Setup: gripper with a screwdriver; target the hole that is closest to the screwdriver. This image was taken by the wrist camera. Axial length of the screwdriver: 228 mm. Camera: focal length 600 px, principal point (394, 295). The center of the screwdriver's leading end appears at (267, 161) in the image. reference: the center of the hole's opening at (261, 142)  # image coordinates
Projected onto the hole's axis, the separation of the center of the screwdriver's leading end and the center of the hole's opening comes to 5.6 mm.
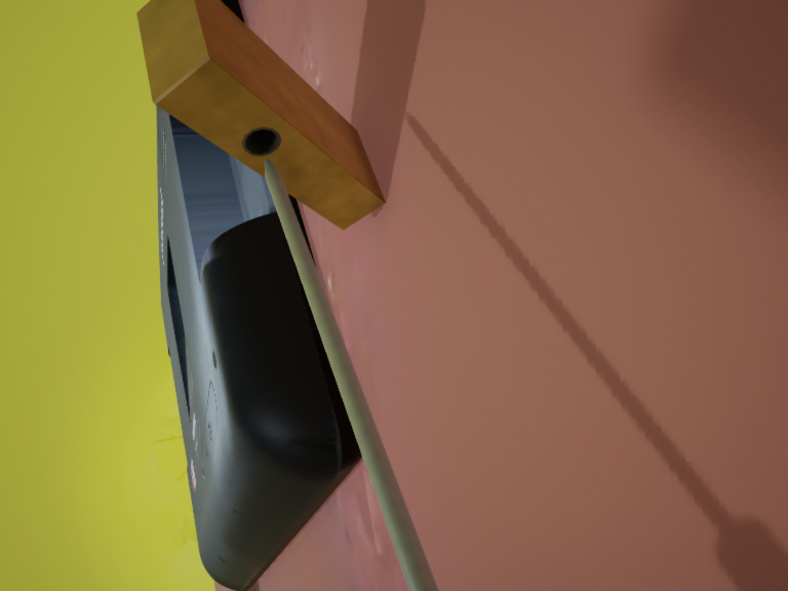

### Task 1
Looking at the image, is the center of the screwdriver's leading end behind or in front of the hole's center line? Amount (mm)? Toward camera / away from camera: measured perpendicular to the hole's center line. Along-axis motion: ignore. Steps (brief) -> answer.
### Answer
Leading end at (267, 161), hole at (261, 142)
Gap along the axis ≈ 5.6 mm
Pushed straight in, it lands at (263, 146)
Its miss has a component of 4.6 px away from the viewer
Scale that way ≈ 2.64 px/mm
Offset = 4.6 / 2.64 = 1.7 mm
So: 1.7 mm behind
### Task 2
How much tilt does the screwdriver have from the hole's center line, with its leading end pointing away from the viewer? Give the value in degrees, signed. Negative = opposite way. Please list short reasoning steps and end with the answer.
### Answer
If it were straight, the screwdriver would be seen about 47° from end-on
It's seen about 34° from end-on
Its tail end leans 47 - 34 = 13° toward the viewer, so its leading end points away from the viewer
So: 13
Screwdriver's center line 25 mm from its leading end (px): (287, 216)
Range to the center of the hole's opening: 17.5 cm
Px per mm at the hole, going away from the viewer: 2.7
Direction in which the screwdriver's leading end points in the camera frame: [-0.33, -0.69, 0.64]
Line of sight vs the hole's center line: 45°
